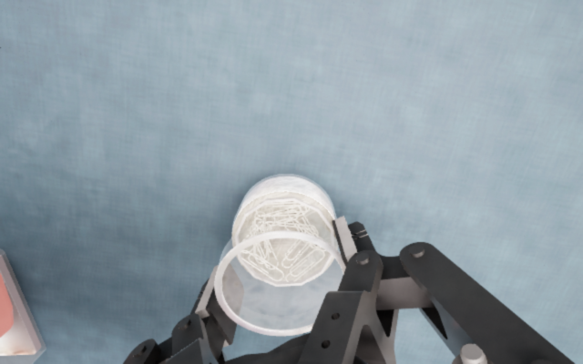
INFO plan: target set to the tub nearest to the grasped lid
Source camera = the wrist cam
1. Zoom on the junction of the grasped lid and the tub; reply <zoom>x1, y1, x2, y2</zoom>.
<zoom>200, 160, 390, 350</zoom>
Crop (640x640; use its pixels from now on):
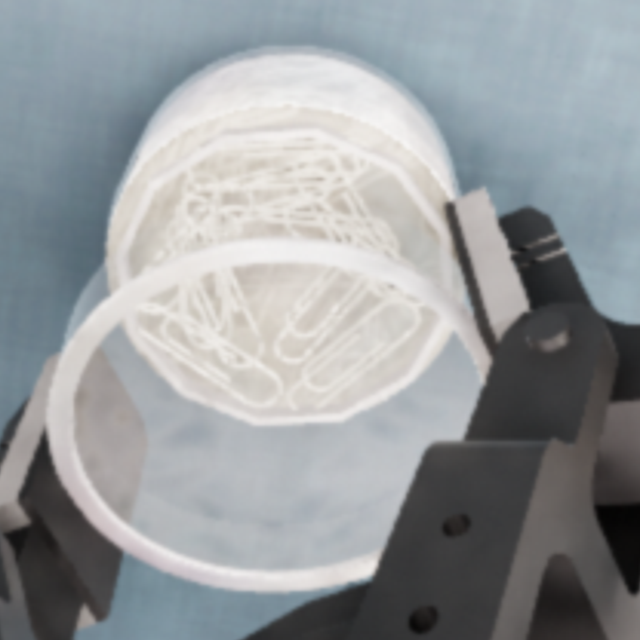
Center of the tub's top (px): (285, 285)
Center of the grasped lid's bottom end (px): (279, 372)
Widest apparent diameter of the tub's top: 343 px
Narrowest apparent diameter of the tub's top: 295 px
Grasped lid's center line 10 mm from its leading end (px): (280, 423)
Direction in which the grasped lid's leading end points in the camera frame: [-0.04, -0.42, 0.91]
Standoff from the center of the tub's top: 18 mm
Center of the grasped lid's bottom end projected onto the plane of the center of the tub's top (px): (285, 303)
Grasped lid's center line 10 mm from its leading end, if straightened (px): (275, 417)
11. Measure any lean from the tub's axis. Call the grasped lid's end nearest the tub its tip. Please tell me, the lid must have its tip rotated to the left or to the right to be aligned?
To the right.
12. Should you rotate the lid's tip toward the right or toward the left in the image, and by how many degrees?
Toward the right, 4°
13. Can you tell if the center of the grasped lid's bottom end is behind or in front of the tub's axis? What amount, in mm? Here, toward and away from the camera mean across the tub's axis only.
Behind, 3 mm
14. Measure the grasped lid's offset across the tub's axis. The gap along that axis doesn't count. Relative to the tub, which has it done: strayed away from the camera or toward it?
away
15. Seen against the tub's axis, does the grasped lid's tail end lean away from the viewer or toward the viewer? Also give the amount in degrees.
Away, 6°
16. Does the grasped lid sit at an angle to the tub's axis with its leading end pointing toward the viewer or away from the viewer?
Toward
